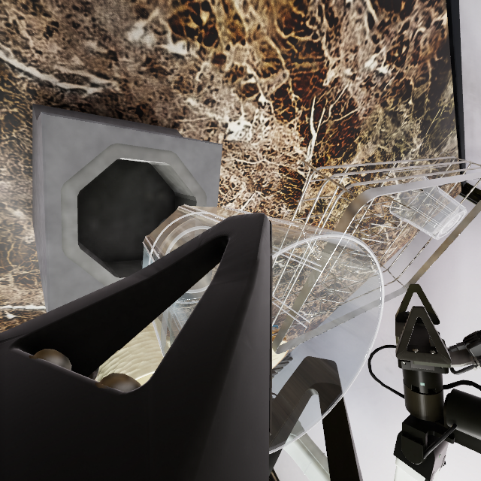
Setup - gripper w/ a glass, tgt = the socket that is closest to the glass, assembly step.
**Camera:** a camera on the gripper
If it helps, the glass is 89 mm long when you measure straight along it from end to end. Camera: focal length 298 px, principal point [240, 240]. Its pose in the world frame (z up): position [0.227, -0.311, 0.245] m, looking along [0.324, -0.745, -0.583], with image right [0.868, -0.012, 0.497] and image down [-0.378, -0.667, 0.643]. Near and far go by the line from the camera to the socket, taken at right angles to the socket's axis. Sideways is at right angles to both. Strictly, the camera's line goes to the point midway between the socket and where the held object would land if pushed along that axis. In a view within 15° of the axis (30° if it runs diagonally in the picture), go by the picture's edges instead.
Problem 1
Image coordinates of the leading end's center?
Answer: [197, 259]
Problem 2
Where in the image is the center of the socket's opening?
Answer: [143, 220]
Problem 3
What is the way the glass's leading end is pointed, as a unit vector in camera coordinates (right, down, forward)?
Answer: [-0.51, -0.30, 0.80]
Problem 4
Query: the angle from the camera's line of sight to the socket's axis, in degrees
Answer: 20.4°
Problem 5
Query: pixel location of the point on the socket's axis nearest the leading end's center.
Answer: [166, 232]
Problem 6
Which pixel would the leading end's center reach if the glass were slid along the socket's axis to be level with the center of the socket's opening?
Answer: [171, 244]
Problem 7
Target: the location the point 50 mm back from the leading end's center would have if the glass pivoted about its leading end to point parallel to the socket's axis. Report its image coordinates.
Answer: [250, 289]
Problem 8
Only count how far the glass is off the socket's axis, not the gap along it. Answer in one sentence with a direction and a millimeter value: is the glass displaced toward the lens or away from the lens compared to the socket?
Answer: It is displaced 24.6 mm away from the lens.
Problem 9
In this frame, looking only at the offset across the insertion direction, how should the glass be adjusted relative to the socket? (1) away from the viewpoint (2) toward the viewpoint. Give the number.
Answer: 2
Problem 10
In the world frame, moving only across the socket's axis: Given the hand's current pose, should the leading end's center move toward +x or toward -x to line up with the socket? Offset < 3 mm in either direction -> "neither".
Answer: -x
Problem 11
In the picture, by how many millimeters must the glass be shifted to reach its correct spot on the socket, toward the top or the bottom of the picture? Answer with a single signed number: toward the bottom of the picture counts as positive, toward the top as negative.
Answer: -4.7 mm
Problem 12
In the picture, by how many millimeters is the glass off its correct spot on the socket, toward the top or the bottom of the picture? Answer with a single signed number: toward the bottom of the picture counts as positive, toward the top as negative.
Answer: +4.7 mm
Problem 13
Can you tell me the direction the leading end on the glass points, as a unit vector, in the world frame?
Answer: [-0.07, -0.39, -0.92]
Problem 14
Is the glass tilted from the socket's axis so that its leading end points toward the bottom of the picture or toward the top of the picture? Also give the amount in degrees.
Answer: Up, 6.2°
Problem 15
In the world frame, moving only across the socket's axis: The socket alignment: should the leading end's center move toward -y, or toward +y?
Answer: +y
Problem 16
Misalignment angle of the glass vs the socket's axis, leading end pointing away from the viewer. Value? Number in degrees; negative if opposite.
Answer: 1.1
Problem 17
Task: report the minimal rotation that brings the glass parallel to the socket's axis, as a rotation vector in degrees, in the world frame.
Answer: [-3, 5, -2]
